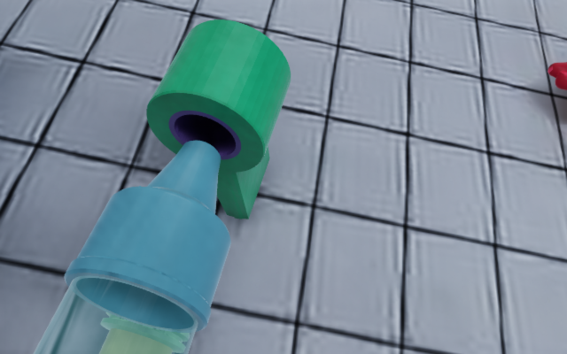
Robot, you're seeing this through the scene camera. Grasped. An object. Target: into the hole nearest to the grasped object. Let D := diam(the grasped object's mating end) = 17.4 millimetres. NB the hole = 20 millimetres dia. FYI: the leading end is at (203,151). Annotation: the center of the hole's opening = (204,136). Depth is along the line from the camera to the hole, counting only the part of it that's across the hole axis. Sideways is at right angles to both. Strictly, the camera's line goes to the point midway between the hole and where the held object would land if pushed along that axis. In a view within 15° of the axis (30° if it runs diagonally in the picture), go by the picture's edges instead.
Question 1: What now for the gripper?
Tilt the object's rear end 3° away from the viewer, pivoting on its leading end. Shift the object 1.3 mm to the left and 3.9 mm away from the viewer. Then push it straight in.
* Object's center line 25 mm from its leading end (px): (171,223)
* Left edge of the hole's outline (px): (174,122)
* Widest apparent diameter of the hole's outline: 66 px
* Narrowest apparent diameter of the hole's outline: 35 px
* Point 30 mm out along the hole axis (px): (166,220)
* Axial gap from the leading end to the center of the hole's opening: 7.4 mm
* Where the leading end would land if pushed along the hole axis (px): (211,132)
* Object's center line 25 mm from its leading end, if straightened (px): (169,224)
